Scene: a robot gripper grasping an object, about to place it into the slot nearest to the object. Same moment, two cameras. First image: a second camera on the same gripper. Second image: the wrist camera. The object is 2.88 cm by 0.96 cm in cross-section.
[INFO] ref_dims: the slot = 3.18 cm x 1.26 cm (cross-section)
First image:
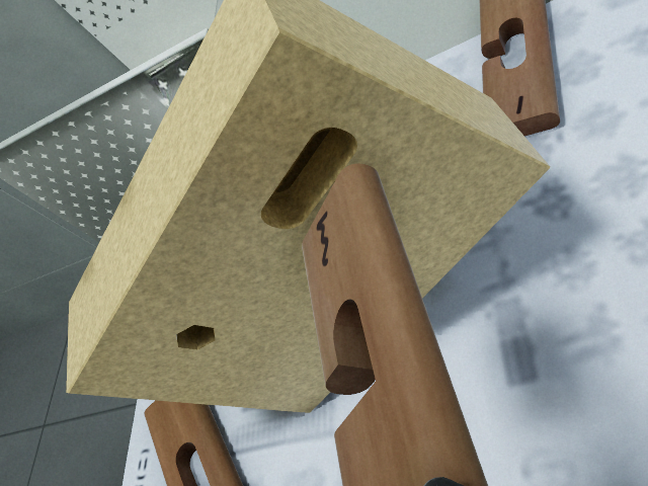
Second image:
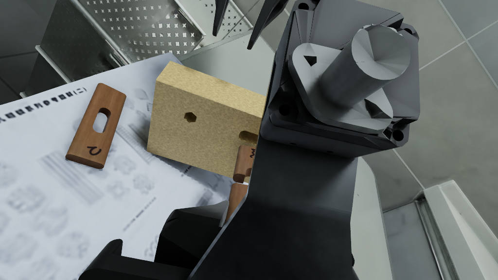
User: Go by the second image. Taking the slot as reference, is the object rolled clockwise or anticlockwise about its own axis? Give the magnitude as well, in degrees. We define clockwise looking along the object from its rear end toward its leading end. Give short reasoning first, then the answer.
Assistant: Across its leading end, its midline runs from (238, 148) to (269, 154)
Matched to the slot, that would run from (239, 146) to (268, 156)
So it's rolled about 9° anticlockwise
=> 9° anticlockwise

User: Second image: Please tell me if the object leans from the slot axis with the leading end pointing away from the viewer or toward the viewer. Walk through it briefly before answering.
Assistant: If it were straight, the object would be seen about 44° from end-on
It's seen about 36° from end-on
Its rear end leans 44 - 36 = 8° toward the viewer, so its leading end points away from the viewer
=> Away

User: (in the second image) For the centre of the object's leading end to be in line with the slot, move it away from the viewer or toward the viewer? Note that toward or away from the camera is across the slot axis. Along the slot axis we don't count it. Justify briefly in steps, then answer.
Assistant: The second image: leading end at (253, 151), slot at (255, 139)
The first image: leading end at (338, 213), slot at (307, 181)
Let g be the gap along the axis, d the offset away from the second image's camera, and s the offset to the right in the second image
s ≈ 0.2 mm
In the second image it looks 11.0 mm out along the axis: 0.66 g + 0.75 d = 11.0
In the first image it looks 4.0 mm across the axis (right is positive): 0.83 d + 0.55 s = 4.0
Solving: g = 11.3 mm, d = 4.7 mm
=> Toward
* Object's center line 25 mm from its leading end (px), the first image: (359, 293)
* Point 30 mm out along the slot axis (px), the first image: (343, 272)
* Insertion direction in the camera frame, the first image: [-0.27, -0.70, 0.67]
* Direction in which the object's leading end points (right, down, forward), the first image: [-0.14, -0.68, 0.72]
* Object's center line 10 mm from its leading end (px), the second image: (253, 158)
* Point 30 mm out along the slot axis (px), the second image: (252, 162)
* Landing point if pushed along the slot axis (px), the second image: (254, 143)
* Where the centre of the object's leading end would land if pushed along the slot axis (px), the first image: (325, 182)

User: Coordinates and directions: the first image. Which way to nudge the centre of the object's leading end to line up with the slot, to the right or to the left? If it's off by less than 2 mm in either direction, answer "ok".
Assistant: Left

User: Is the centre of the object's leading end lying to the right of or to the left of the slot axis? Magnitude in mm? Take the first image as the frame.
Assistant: 3.9 mm right
